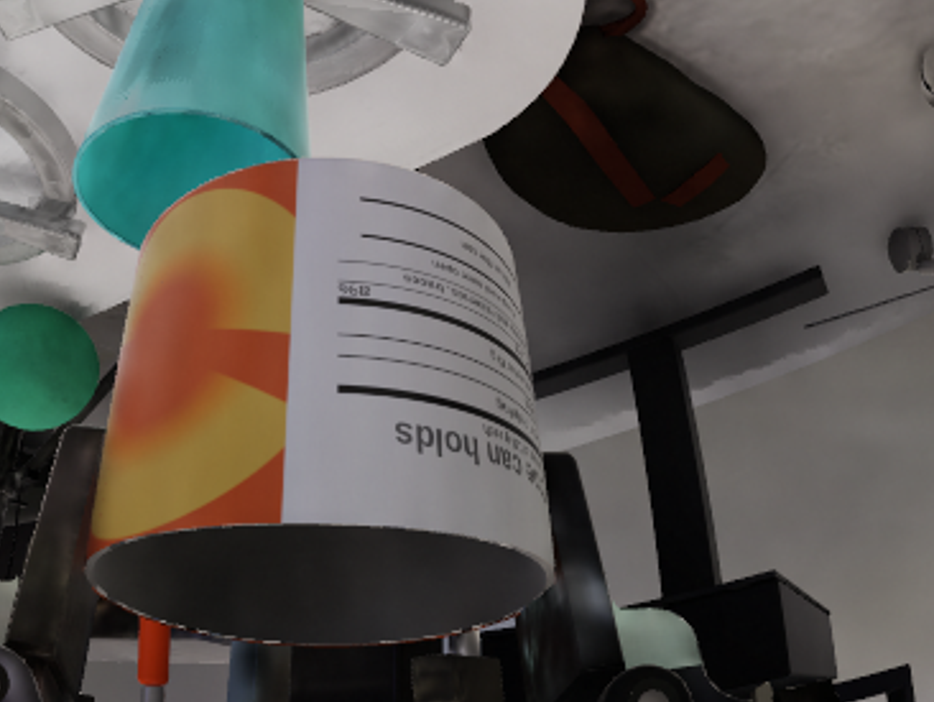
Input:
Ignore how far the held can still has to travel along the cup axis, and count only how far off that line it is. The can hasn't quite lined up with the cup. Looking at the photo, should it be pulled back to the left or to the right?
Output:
It should be pulled back to the left.
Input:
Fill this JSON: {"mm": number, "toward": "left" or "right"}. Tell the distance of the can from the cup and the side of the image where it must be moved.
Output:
{"mm": 26.2, "toward": "left"}
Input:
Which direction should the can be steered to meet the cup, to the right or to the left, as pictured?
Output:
It should be steered to the left.
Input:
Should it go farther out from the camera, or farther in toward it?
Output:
Farther out from the camera, 8.9 mm.
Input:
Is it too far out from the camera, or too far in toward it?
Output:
Too far in toward the camera, 8.9 mm.
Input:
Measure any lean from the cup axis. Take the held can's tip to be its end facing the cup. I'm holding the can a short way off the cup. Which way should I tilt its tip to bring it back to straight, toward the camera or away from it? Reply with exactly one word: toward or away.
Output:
toward
